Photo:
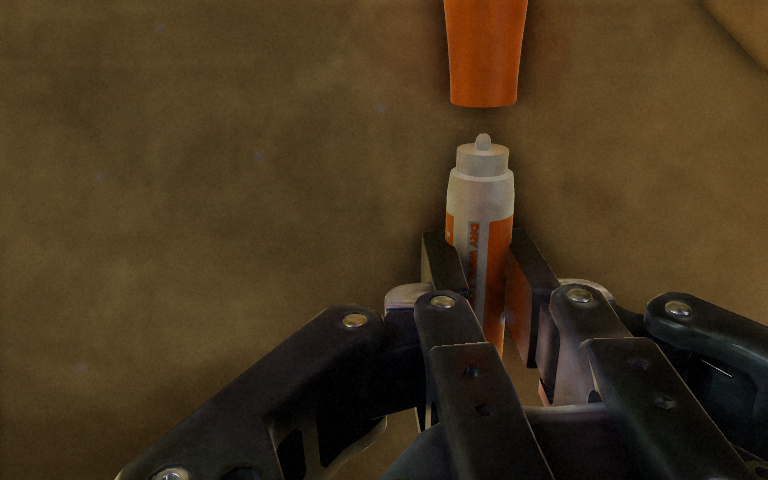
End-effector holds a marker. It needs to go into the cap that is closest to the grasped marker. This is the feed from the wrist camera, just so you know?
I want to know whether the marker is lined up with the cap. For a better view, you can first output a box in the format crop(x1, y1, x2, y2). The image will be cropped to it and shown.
crop(380, 50, 610, 280)
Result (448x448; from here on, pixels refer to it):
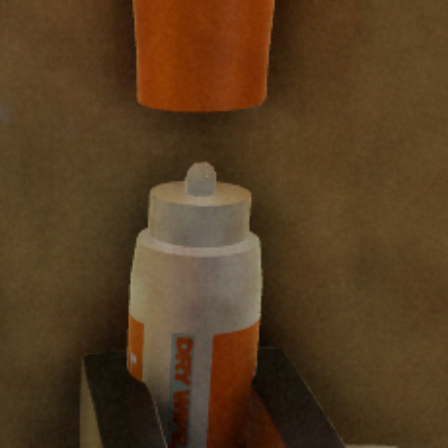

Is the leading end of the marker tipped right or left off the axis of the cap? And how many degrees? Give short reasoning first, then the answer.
Leading end at [202, 162]
30 mm back along its center line: [189, 380]
If it were straight, that would be at [196, 379]
The difference has a component of 6.9 px left
At about 7.45 px/mm, that's 6.9 / 7.45 = 0.9 mm
Its tail end leans asin(0.9 / 30) = 2° that way, so its leading end points right
Final answer: right, 2°
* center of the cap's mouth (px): [201, 98]
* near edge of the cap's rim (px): [200, 110]
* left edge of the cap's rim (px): [143, 99]
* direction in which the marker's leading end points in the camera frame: [-0.01, -0.92, -0.40]

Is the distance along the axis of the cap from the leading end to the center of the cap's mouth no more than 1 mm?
no
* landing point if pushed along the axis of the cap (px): [203, 96]
